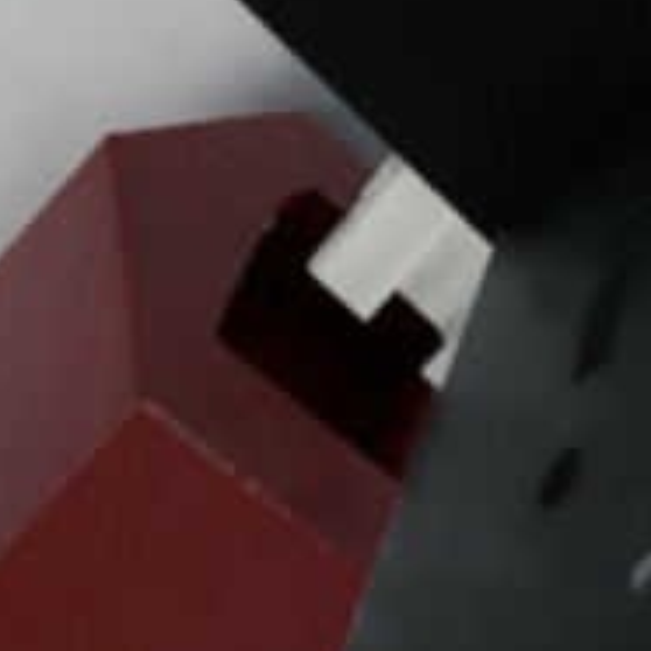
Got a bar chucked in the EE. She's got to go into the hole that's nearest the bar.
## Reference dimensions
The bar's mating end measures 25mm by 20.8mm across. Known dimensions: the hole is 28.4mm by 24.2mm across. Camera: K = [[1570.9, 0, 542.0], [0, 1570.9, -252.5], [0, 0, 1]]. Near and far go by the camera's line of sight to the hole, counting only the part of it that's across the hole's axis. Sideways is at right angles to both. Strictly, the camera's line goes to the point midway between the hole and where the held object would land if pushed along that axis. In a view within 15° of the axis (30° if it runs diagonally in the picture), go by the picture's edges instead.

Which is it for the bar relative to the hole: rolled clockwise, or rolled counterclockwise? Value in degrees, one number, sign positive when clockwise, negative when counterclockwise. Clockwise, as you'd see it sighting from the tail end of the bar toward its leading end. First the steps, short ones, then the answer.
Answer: Across its leading end, its midline runs from (353, 203) to (523, 357)
Matched to the hole, that would run from (348, 211) to (527, 347)
So it's rolled about 8° clockwise
So: 8

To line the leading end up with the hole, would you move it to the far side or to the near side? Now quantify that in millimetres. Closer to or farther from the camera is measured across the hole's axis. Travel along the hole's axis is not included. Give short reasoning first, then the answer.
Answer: Leading end at (438, 280), hole at (355, 324)
Gap along the axis ≈ 10.7 mm
Pushed straight in, it lands at (364, 354)
Its miss has a component of 13.5 px to the near side
Scale that way ≈ 6.1 px/mm
Offset = 13.5 / 6.1 = 2.2 mm
So: far side, 2.2 mm

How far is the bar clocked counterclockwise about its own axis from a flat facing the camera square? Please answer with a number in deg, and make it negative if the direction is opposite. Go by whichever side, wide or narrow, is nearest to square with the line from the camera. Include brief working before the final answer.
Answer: Across its leading end, its midline runs from (353, 203) to (523, 357)
Square to the camera, that would run from (359, 196) to (519, 365)
So it's rolled about 7° counterclockwise
So: 7

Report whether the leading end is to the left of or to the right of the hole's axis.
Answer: right

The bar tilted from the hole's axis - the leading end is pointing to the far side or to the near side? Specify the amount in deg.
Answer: far side, 5°

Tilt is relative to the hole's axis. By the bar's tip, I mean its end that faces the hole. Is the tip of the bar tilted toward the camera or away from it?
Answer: away

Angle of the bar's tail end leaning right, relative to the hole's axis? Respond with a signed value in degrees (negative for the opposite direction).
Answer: -1
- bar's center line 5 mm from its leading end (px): (470, 245)
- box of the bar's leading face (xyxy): [299, 143, 557, 442]
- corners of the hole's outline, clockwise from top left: (292, 170), (472, 316), (430, 507), (213, 335)
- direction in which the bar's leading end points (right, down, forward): [-0.61, 0.73, 0.31]
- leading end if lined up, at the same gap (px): (427, 250)
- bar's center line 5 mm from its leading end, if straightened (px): (473, 244)
